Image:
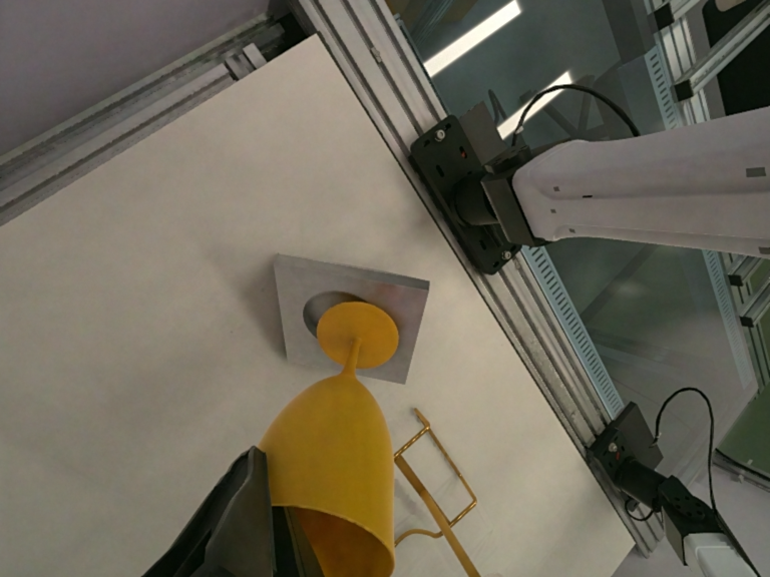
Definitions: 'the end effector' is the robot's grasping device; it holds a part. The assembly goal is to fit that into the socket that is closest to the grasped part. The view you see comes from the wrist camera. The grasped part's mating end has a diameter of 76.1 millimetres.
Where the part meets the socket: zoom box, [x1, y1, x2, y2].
[190, 137, 630, 577]
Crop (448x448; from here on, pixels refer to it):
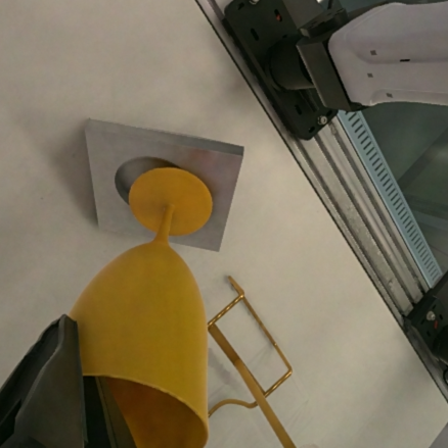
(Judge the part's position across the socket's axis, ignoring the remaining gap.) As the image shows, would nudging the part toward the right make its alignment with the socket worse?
Yes
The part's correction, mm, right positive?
-17.1 mm
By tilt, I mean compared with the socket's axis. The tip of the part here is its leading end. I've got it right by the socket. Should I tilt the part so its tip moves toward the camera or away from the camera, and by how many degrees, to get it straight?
Tip toward the camera, 11°
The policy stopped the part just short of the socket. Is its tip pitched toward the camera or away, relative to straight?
Its tip is pitched away from the camera.
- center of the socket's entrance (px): [155, 189]
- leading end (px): [170, 203]
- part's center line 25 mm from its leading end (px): [166, 220]
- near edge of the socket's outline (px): [164, 159]
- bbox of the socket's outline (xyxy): [114, 156, 196, 218]
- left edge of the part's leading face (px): [130, 190]
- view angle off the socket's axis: 47°
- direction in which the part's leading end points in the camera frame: [0.07, -0.46, 0.88]
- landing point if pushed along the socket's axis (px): [172, 195]
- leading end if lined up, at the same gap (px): [152, 197]
